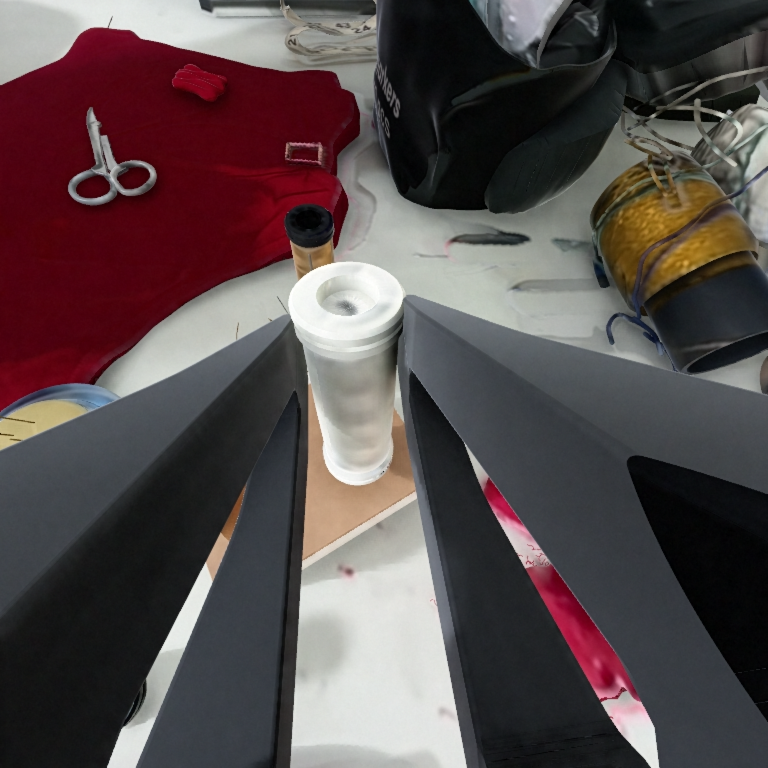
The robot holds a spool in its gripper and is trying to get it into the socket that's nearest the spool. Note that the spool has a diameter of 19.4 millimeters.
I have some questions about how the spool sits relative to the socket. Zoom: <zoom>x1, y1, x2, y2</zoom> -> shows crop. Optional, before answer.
<zoom>170, 310, 480, 620</zoom>
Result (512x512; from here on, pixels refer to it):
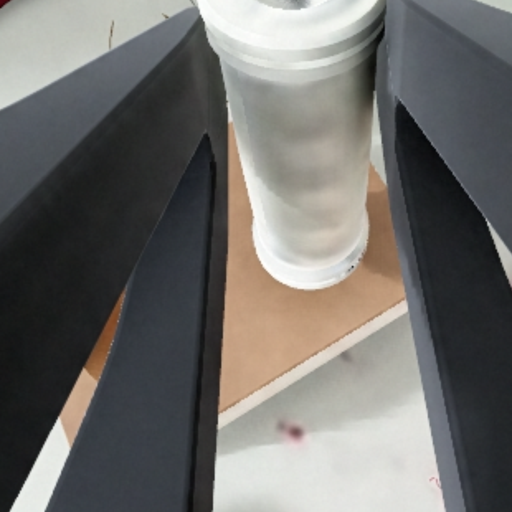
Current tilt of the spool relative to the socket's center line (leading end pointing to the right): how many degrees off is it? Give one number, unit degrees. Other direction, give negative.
2
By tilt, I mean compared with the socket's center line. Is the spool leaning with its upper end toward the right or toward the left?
Its upper end is leaning toward the left.
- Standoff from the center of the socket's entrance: 13 mm
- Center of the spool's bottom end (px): (311,237)
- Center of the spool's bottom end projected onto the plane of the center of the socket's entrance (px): (311,254)
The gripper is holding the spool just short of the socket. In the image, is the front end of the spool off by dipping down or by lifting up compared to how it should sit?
down
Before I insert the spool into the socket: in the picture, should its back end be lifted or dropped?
Dropped
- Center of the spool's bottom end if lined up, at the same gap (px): (310,209)
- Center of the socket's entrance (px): (310,228)
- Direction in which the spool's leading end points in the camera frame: [-0.02, 0.61, 0.79]
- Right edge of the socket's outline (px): (368,229)
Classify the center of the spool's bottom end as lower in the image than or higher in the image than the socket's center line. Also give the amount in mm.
5 mm lower
